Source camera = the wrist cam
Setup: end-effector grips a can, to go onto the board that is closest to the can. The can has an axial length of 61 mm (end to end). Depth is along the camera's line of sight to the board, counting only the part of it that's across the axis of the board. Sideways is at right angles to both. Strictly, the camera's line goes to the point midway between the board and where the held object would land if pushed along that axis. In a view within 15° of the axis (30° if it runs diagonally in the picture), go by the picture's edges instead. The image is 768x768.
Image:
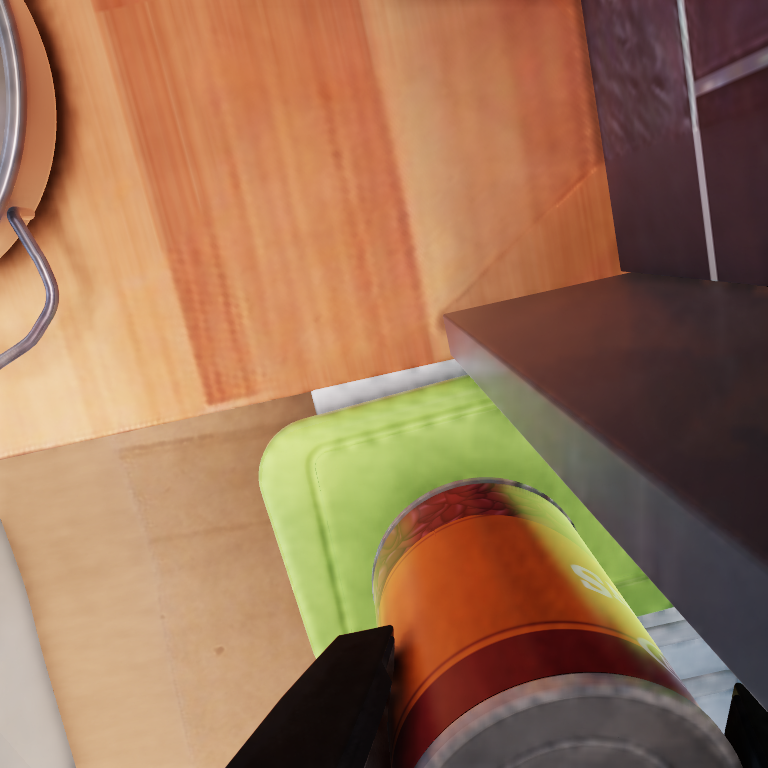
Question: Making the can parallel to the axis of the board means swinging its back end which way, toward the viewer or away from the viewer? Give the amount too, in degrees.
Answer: Toward, 4°

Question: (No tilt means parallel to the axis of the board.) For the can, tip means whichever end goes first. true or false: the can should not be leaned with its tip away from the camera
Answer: false
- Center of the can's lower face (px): (478, 575)
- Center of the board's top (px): (537, 509)
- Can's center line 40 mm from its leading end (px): (529, 714)
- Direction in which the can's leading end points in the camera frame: [-0.07, -0.27, 0.96]
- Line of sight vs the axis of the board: 26°
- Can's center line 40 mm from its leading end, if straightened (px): (523, 697)
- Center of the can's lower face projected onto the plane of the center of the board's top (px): (458, 521)
